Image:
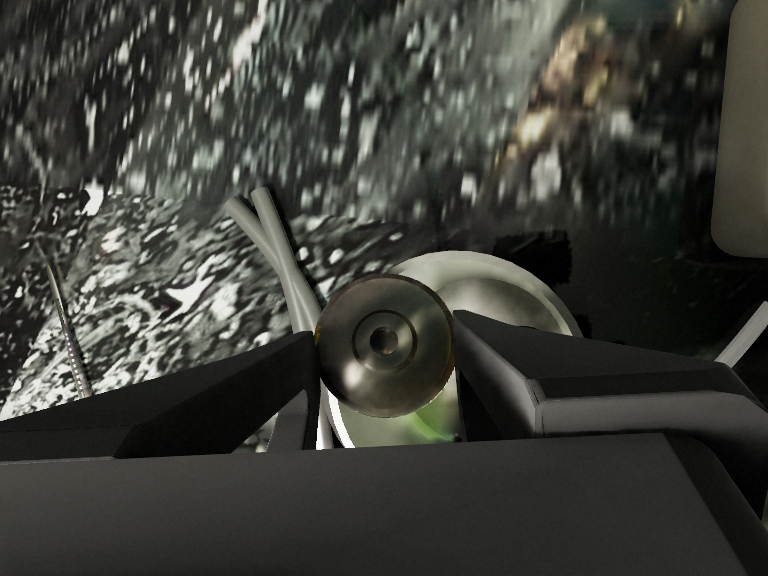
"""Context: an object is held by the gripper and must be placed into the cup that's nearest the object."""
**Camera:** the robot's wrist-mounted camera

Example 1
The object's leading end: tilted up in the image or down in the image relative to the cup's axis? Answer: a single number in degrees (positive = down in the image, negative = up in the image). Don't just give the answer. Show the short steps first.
Leading end at x=386, y=346
10 mm back along its center line: x=382, y=337
If it were straight, that would be at x=373, y=349
The difference has a component of 11.7 px up in the image
At about 4.91 px/mm, that's 11.7 / 4.91 = 2.4 mm
Its tail end leans asin(2.4 / 10) = 14° that way, so its leading end points down in the image
Answer: 14

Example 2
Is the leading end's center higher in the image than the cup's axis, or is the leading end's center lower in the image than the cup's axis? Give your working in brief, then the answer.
Leading end at x=386, y=346, cup at x=453, y=384
Gap along the axis ≈ 7.3 mm
Pushed straight in, it lands at x=394, y=344
Its miss has a component of 38.3 px up in the image
Scale that way ≈ 4.41 px/mm
Offset = 38.3 / 4.41 = 8.7 mm
Answer: higher

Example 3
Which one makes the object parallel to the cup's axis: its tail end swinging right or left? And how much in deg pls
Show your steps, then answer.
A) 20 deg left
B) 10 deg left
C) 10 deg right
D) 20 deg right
Leading end at x=386, y=346
10 mm back along its center line: x=382, y=337
If it were straight, that would be at x=373, y=349
The difference has a component of 8.1 px right
At about 4.73 px/mm, that's 8.1 / 4.73 = 1.7 mm
Its tail end leans asin(1.7 / 10) = 10° that way, so its leading end points left
Answer: B

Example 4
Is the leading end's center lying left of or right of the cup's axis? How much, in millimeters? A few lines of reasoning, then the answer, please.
Leading end at x=386, y=346, cup at x=453, y=384
Gap along the axis ≈ 7.3 mm
Pushed straight in, it lands at x=394, y=344
Its miss has a component of 59.4 px left
Scale that way ≈ 4.32 px/mm
Offset = 59.4 / 4.32 = 13.7 mm
Answer: left, 13.7 mm

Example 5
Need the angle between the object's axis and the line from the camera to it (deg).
11 deg

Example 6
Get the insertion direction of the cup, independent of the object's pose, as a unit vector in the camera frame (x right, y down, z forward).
[0.26, 0.03, 0.97]

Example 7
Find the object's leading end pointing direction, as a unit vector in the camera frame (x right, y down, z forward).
[0.08, 0.26, 0.96]
